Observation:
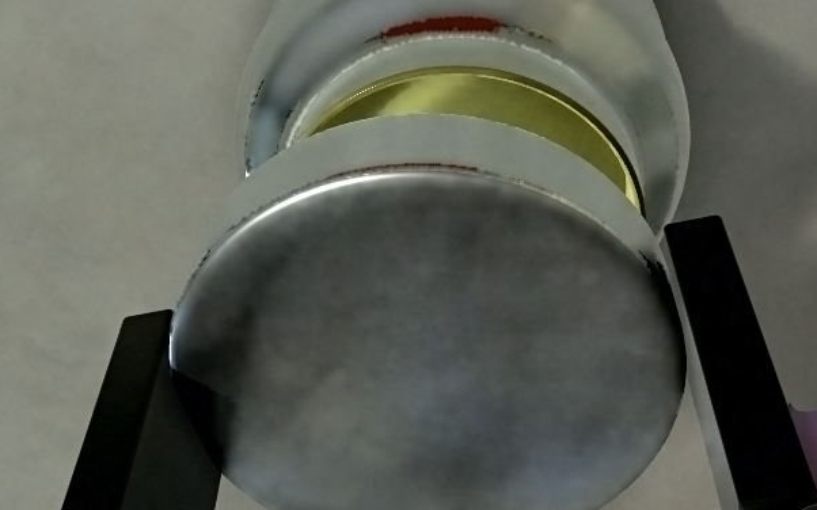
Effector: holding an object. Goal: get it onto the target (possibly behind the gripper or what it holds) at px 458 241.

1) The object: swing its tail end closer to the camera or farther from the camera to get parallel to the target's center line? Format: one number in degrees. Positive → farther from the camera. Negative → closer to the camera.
-1
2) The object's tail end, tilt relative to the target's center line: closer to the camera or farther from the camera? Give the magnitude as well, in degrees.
Farther, 1°
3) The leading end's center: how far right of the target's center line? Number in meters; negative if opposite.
-0.0032
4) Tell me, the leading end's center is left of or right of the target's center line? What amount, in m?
Left, 0.0032 m
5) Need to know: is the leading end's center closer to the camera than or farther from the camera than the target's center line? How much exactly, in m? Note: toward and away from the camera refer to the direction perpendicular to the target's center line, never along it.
Closer, 0.0005 m
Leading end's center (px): (431, 323)
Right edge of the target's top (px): (646, 251)
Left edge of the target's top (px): (268, 230)
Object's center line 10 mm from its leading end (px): (427, 375)
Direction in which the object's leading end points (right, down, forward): [0.01, -0.51, 0.86]
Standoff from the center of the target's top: 0.0209 m
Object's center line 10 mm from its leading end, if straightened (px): (427, 374)
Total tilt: 1°
